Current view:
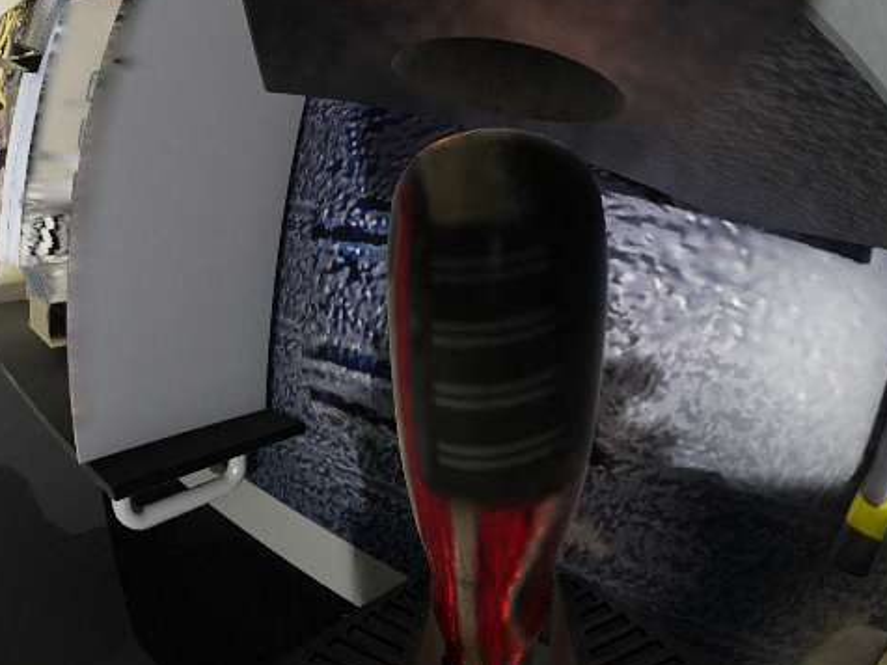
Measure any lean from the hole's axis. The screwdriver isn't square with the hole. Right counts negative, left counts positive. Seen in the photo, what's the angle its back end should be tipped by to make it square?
11.5°
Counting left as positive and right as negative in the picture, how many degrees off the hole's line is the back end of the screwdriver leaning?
-11.5°
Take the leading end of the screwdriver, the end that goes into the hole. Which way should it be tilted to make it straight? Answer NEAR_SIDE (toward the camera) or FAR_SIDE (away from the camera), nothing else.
FAR_SIDE
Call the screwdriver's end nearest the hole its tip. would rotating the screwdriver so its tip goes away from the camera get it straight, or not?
yes
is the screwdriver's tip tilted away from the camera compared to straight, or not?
no
